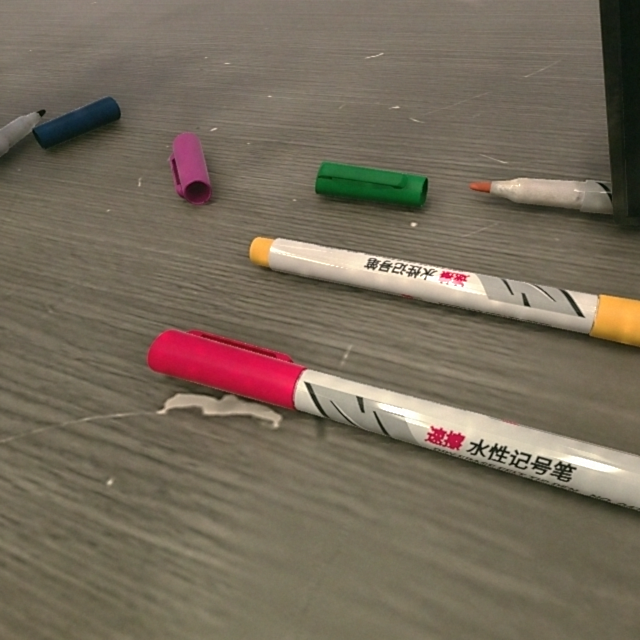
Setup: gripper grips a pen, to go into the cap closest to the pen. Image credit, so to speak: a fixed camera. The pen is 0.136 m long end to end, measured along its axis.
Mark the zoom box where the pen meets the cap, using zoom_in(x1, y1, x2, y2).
zoom_in(390, 70, 590, 270)
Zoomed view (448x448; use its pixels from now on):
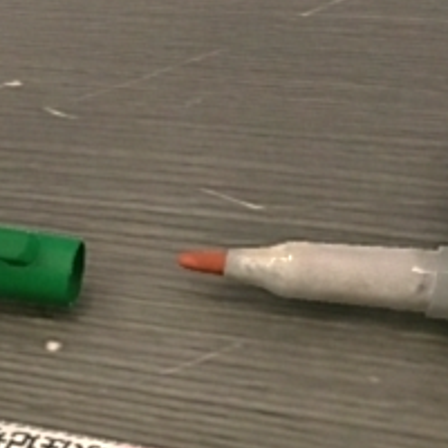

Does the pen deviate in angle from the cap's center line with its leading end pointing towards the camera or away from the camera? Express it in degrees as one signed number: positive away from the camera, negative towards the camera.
-3

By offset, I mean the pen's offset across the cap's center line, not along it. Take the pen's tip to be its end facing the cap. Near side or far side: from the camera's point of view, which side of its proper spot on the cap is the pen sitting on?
Far side

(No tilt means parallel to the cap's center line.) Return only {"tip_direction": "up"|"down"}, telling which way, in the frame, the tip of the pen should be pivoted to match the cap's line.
{"tip_direction": "up"}
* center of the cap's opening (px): [77, 274]
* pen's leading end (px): [177, 260]
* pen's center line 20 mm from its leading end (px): [313, 271]
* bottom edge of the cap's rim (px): [71, 303]
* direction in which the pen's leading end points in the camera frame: [-0.93, -0.17, 0.32]
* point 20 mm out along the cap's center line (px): [207, 291]
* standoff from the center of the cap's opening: 14 mm
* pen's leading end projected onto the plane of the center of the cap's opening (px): [89, 248]
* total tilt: 4°
